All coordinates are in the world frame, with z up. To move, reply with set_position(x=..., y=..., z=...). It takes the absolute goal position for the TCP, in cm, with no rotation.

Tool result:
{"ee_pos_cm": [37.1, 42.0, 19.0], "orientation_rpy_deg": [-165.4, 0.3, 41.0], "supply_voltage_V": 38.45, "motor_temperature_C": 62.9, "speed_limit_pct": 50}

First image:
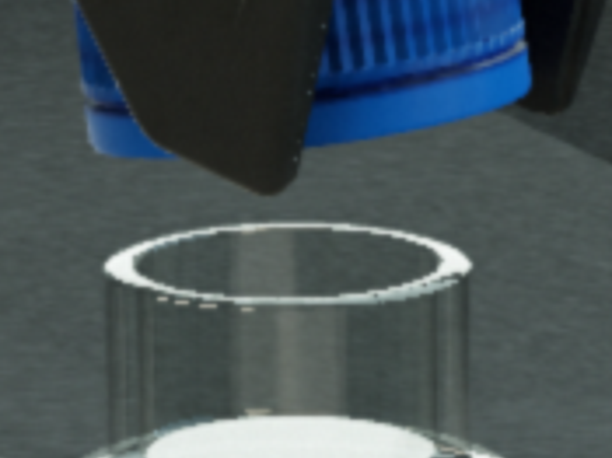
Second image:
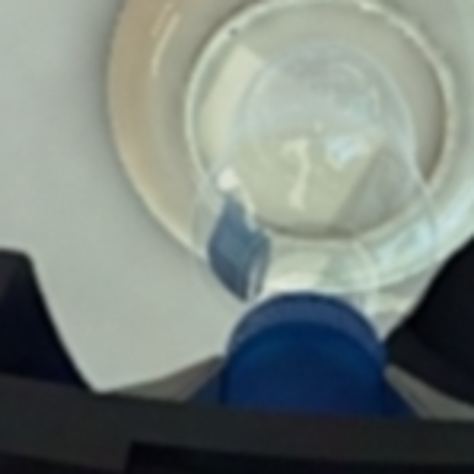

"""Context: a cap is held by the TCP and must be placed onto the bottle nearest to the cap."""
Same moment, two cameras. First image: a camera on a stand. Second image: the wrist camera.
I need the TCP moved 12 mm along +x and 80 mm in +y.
set_position(x=38.3, y=50.0, z=19.0)
